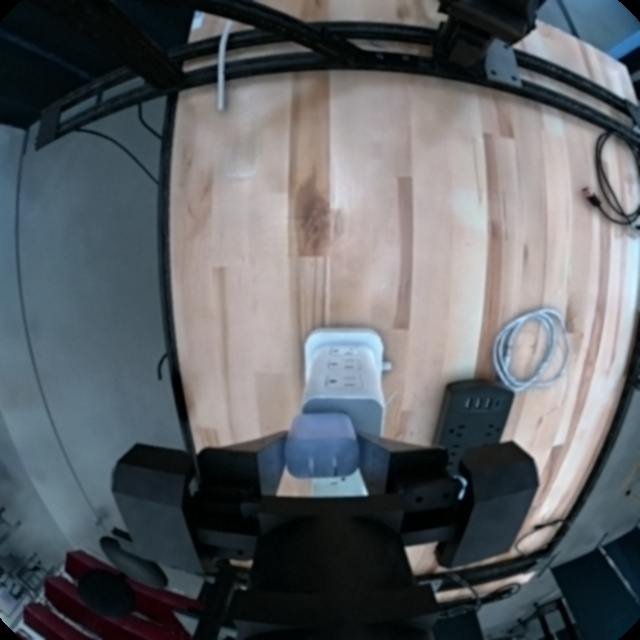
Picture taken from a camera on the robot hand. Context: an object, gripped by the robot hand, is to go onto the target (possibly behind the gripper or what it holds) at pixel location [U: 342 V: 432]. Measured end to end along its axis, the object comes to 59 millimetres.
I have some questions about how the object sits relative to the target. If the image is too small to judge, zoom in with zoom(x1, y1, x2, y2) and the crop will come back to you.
zoom(220, 290, 460, 530)
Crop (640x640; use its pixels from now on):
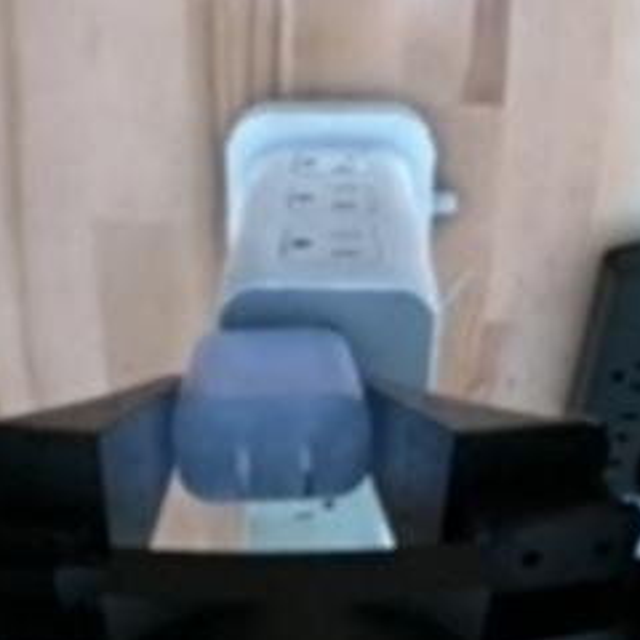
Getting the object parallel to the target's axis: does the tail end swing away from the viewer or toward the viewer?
away
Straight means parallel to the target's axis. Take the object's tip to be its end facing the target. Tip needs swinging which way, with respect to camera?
Toward the camera.
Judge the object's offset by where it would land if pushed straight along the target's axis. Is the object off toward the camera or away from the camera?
toward the camera
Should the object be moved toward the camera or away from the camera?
away from the camera
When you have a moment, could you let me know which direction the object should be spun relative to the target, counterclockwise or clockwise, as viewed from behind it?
Clockwise
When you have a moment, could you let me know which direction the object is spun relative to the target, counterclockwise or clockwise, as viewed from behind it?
Counterclockwise
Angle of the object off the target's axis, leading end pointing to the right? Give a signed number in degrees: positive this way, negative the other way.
-5
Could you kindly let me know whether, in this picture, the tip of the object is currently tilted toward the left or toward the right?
The tip is tilted toward the left.
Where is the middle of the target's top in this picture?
(325, 379)
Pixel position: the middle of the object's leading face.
(269, 376)
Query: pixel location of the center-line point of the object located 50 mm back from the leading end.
(273, 466)
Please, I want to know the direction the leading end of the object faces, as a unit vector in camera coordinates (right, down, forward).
[-0.02, -0.03, 1.00]
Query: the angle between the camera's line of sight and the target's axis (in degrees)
34 degrees
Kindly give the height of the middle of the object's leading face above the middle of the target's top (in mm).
7 mm
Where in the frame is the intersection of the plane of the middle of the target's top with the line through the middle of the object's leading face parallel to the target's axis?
(271, 361)
